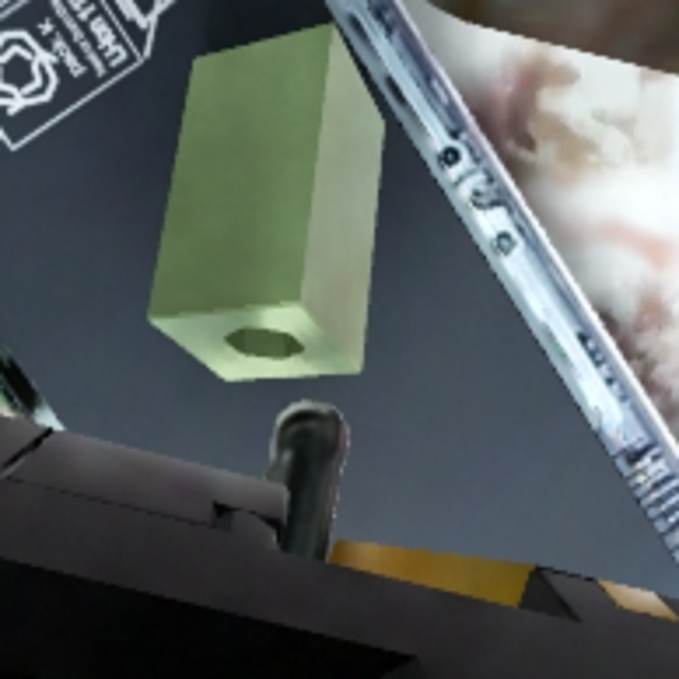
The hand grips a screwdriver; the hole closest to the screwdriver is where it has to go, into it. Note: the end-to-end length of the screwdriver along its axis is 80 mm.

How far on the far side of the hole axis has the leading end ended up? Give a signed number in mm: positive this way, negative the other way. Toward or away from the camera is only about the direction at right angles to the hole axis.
-1.9

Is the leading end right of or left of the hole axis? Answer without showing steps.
Right

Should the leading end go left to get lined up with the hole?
Yes

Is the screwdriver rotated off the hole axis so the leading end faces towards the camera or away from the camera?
Away

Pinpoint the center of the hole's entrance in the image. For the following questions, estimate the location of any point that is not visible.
[264, 344]

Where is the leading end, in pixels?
[316, 410]

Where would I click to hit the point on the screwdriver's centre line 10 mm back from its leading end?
[302, 478]

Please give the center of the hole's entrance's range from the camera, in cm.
12.1 cm

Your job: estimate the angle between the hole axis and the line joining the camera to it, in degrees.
67.4°

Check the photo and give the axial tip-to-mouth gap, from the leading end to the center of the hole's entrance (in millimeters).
9.6 mm

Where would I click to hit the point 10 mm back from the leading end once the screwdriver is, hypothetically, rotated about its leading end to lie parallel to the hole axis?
[308, 481]

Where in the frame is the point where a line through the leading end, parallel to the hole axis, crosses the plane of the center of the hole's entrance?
[323, 345]
